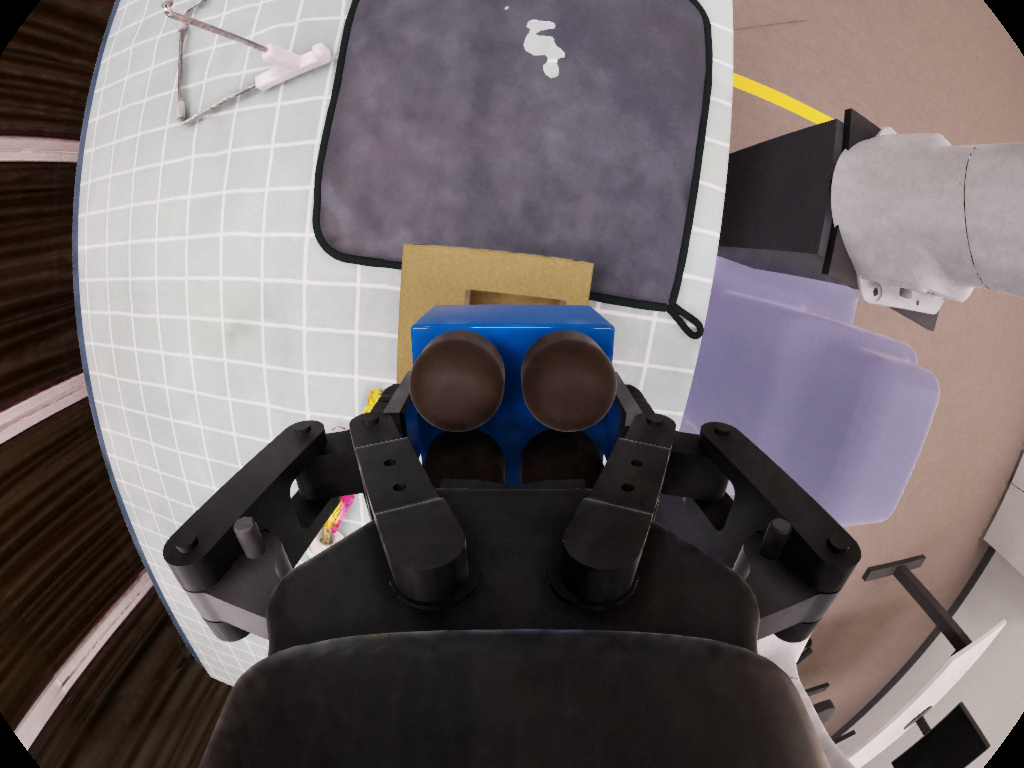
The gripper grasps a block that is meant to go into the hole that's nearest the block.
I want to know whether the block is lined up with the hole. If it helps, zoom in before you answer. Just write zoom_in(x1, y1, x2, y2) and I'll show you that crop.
zoom_in(360, 200, 640, 480)
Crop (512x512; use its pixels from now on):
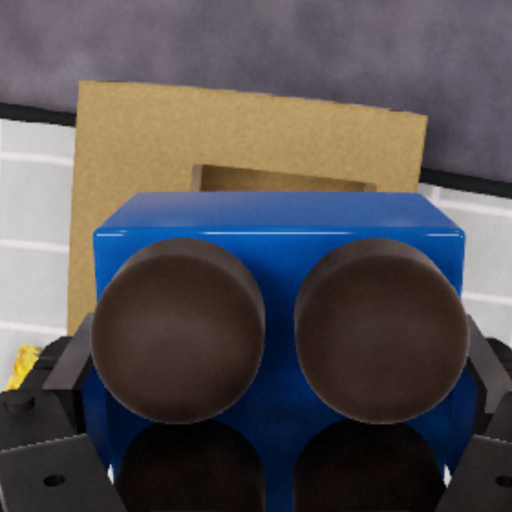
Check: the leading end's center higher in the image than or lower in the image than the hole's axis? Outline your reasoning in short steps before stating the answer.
Leading end at [277, 330], hole at [275, 262]
Gap along the axis ≈ 102.3 mm
Pushed straight in, it lands at [279, 237]
Its miss has a component of 25.1 px toward the top of the picture
Scale that way ≈ 2.79 px/mm
Offset = 25.1 / 2.79 = 9.0 mm
Final answer: Higher
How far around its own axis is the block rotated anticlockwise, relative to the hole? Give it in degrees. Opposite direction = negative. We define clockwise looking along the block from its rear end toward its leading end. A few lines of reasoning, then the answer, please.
Across its leading end, its midline runs from [138, 330] to [416, 330]
Matched to the hole, that would run from [138, 316] to [414, 344]
So it's rolled about 6° anticlockwise
Final answer: 6
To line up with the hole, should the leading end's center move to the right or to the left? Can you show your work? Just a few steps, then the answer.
Leading end at [277, 330], hole at [275, 262]
Gap along the axis ≈ 102.3 mm
Pushed straight in, it lands at [279, 237]
Its miss has a component of 4.6 px to the right
Scale that way ≈ 2.87 px/mm
Offset = 4.6 / 2.87 = 1.6 mm
Final answer: Left
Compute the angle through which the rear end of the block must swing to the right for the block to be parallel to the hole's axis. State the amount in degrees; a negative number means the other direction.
-1
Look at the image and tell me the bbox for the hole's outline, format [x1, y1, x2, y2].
[178, 163, 377, 357]
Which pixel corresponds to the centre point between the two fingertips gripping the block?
[278, 360]
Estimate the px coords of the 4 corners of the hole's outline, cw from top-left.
[192, 163], [377, 183], [352, 357], [178, 338]
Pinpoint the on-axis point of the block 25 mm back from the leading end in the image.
[278, 373]
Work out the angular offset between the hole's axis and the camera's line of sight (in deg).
13°
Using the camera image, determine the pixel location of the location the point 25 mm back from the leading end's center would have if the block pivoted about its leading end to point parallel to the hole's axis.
[277, 372]
